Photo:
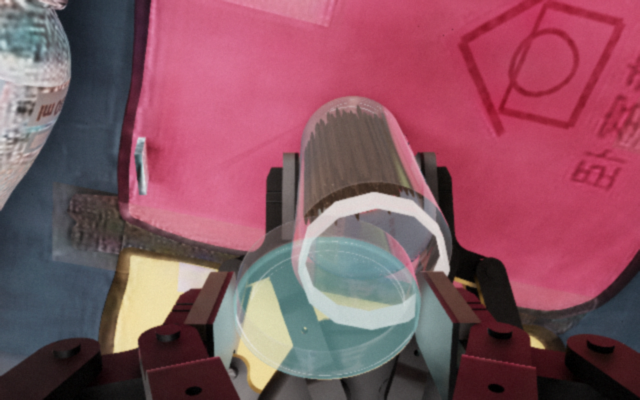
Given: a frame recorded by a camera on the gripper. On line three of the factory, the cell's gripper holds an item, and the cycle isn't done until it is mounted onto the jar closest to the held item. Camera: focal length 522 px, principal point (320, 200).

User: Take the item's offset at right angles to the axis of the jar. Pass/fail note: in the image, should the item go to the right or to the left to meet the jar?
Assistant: To the right
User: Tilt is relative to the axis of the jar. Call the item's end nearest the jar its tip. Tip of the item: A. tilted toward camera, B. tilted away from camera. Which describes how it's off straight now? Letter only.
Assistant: A
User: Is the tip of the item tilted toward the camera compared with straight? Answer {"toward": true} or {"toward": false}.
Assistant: {"toward": true}
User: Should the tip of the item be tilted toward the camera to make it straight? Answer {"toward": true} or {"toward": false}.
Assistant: {"toward": false}
